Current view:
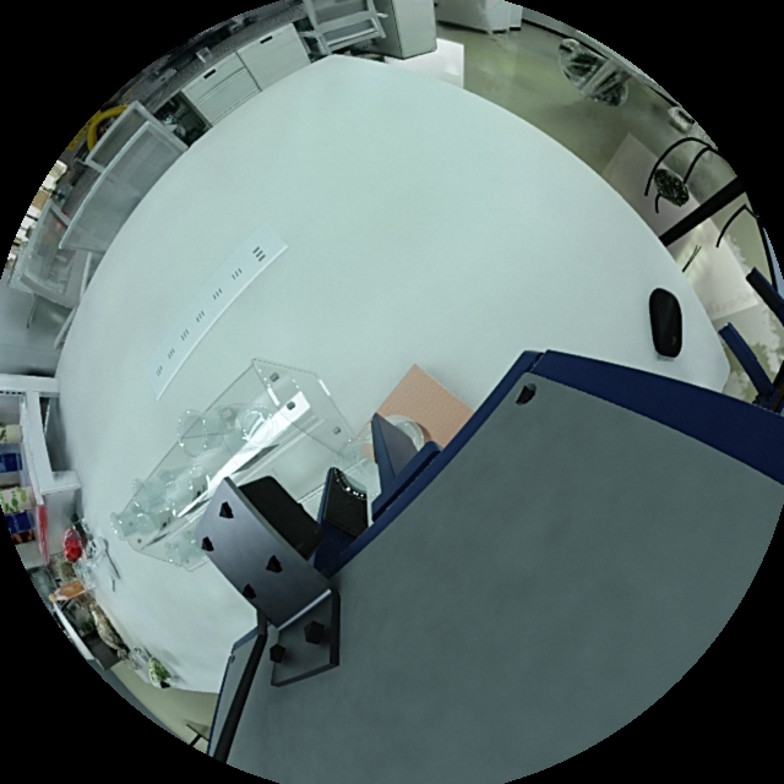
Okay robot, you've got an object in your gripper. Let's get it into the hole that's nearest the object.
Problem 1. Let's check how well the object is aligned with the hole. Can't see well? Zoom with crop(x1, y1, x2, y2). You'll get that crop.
crop(310, 360, 440, 490)
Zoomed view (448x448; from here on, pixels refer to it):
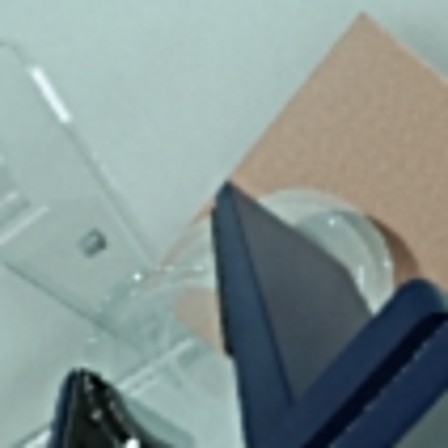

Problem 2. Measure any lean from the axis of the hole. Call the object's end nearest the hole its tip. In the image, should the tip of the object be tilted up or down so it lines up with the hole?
down

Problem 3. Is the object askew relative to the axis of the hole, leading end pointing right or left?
right

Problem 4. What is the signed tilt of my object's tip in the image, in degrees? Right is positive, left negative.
5°

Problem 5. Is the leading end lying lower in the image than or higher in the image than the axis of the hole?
higher

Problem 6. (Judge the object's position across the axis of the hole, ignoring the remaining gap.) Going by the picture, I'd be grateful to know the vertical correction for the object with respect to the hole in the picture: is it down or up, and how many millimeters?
Down, 7.2 mm

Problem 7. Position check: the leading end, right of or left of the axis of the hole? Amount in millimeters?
6.7 mm left

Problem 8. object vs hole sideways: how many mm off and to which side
6.7 mm, left
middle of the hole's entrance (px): [339, 296]
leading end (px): [304, 279]
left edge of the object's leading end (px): [217, 275]
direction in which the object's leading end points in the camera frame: [0.23, 0.00, 0.97]

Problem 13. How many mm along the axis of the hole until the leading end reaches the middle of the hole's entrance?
Can't tell exactly when looking along the axis: probably 0 to 24 mm. A look from the side would settle it.
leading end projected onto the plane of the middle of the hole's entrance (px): [314, 268]
